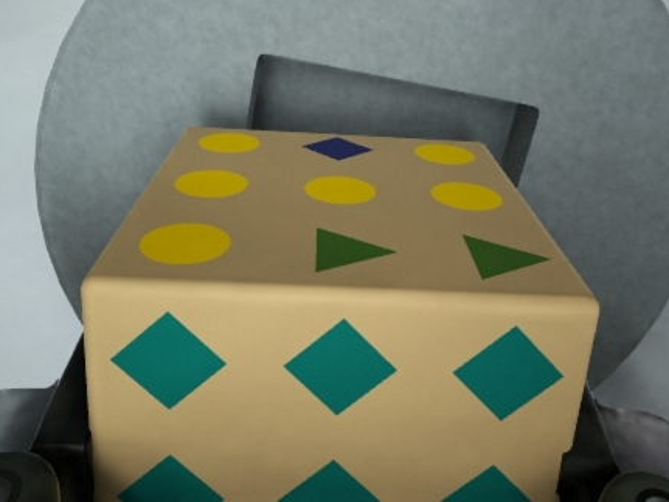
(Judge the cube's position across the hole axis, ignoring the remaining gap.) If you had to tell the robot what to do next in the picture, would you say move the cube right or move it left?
I'd say move it right.

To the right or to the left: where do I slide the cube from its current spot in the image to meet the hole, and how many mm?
To the right, 10 mm

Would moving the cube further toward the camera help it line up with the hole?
Yes

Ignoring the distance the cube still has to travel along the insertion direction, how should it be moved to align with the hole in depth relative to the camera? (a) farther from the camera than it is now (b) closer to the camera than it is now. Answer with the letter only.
b

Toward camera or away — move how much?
6 mm toward the camera.

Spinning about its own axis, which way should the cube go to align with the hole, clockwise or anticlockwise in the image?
It should go clockwise.

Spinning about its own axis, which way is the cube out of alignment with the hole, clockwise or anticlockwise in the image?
It's out anticlockwise.

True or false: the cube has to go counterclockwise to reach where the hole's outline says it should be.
False.
